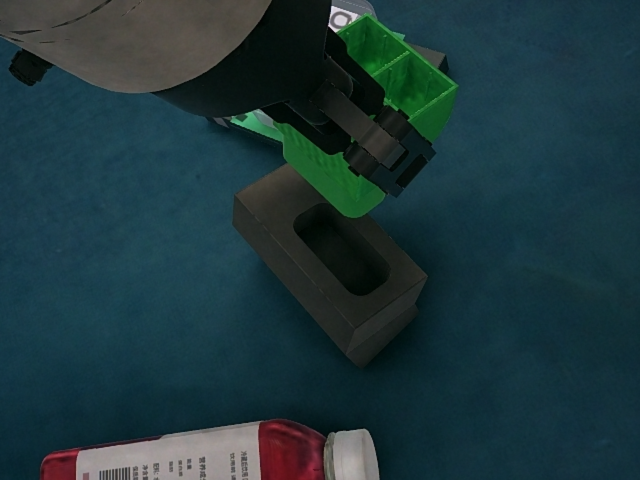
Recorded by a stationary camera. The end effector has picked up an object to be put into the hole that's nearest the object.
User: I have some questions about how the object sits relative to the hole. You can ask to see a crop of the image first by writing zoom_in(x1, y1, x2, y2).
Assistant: zoom_in(190, 130, 440, 380)
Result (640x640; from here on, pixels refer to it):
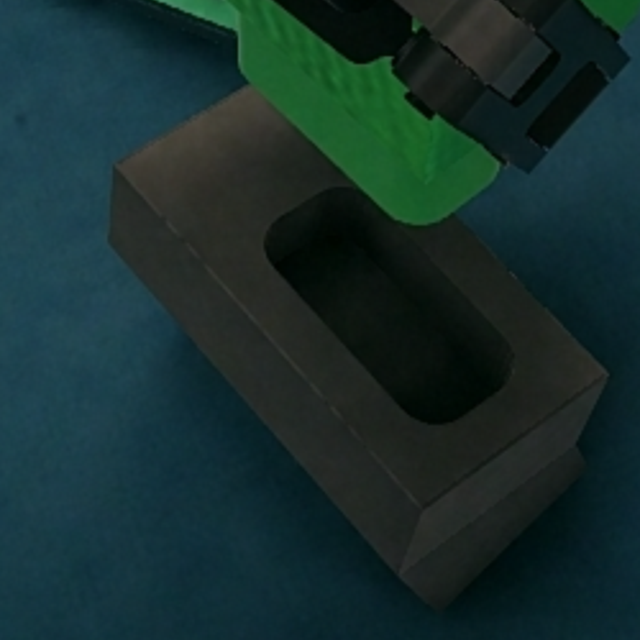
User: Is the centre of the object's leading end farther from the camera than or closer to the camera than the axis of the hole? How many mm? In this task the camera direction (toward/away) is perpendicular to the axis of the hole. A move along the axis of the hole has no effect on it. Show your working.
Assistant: Leading end at (367, 109), hole at (388, 301)
Gap along the axis ≈ 37.1 mm
Pushed straight in, it lands at (343, 209)
Its miss has a component of 78.0 px farther from the camera
Scale that way ≈ 3.89 px/mm
Offset = 78.0 / 3.89 = 20.1 mm
Answer: Farther, 20.1 mm
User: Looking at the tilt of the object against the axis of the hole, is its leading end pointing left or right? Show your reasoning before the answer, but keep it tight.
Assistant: Leading end at (367, 109)
10 mm back along its center line: (369, 80)
If it were straight, that would be at (374, 79)
The difference has a component of 4.5 px left
At about 5.03 px/mm, that's 4.5 / 5.03 = 0.9 mm
Its back end leans asin(0.9 / 10) = 5° that way, so its leading end points right
Answer: Right
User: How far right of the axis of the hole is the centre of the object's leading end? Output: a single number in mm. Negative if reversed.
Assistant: -14.2
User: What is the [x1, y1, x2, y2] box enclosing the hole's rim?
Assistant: [264, 188, 515, 422]
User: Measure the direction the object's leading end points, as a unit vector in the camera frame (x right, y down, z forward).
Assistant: [-0.03, 0.51, 0.86]
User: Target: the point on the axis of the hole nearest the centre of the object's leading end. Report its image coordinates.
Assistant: (415, 205)
